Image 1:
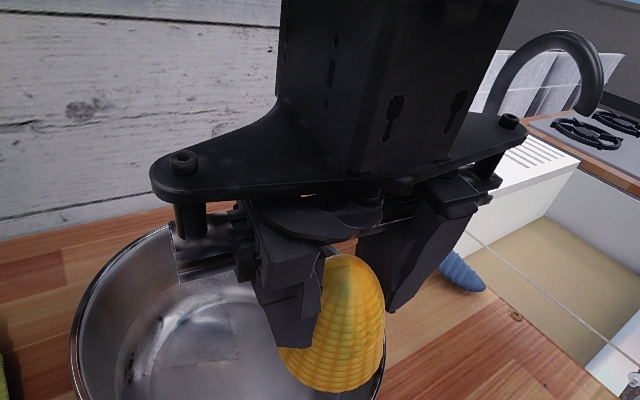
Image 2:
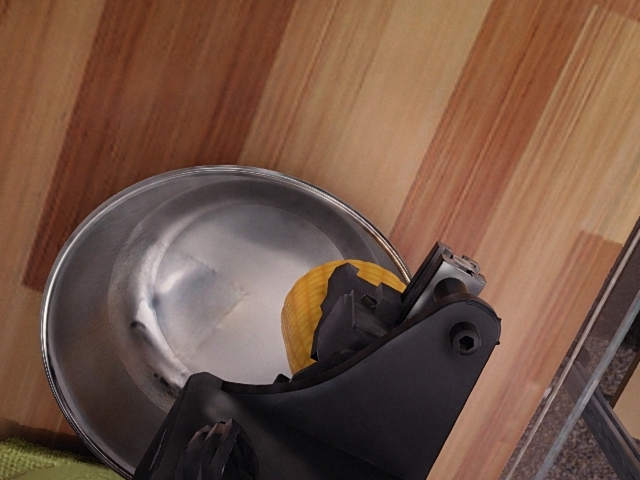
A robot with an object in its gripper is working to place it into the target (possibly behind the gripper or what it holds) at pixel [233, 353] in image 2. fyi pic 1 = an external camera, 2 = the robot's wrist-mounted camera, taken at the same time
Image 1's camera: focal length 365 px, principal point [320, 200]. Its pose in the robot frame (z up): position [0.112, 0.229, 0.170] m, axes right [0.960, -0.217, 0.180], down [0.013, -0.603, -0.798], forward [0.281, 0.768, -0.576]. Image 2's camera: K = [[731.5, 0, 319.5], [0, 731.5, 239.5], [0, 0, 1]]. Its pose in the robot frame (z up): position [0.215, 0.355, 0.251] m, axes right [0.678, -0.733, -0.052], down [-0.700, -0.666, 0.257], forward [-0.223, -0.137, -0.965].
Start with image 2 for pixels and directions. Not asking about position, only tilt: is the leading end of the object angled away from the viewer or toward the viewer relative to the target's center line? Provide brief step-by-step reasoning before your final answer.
If it were straight, the object would be seen about 21° from end-on
It's seen about 26° from end-on
Its back end leans 26 - 21 = 5° away from the viewer, so its leading end points toward the viewer
So: Toward

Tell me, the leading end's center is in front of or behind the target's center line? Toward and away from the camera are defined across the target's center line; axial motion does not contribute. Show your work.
Image 2: leading end at [349, 323], target at [233, 353]
Image 1: leading end at [330, 336], target at [241, 305]
Let g be the gap along the axis, d the offset away from image 2's camera, and s the offset to the right in image 2
s ≈ 31.7 mm
In image 2 it looks -20.5 mm out along the axis: 0.43 g + 0.89 d - 0.15 s = -20.5
In image 1 it looks -10.3 mm out along the axis: 0.61 g - 0.48 d - 0.64 s = -10.3
Solving: g = 1.8 mm, d = -18.5 mm
So: In front

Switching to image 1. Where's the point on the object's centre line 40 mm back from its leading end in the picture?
[349, 268]

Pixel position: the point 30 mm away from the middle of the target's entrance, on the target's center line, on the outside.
[246, 250]

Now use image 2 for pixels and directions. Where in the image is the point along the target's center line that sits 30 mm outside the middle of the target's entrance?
[214, 400]

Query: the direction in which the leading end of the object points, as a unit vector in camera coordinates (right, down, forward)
[0.05, -0.34, 0.94]

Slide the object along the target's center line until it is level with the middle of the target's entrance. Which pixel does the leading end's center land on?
[349, 321]

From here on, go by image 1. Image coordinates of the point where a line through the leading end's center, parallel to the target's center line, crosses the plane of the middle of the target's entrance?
[329, 339]
